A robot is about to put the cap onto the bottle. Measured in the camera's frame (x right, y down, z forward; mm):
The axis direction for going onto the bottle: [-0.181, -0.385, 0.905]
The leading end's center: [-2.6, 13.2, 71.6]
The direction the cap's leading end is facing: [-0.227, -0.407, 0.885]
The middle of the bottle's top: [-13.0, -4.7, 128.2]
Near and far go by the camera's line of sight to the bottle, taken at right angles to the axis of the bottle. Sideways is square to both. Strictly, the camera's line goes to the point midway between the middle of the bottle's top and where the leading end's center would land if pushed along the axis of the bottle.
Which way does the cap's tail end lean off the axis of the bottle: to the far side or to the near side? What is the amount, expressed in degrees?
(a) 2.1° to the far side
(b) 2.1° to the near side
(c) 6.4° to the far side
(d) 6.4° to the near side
a

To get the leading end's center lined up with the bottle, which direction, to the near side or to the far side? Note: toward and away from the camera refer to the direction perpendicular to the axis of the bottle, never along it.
Far side

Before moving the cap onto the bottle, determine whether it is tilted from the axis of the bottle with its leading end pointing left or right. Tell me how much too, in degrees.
Left, 2.3°
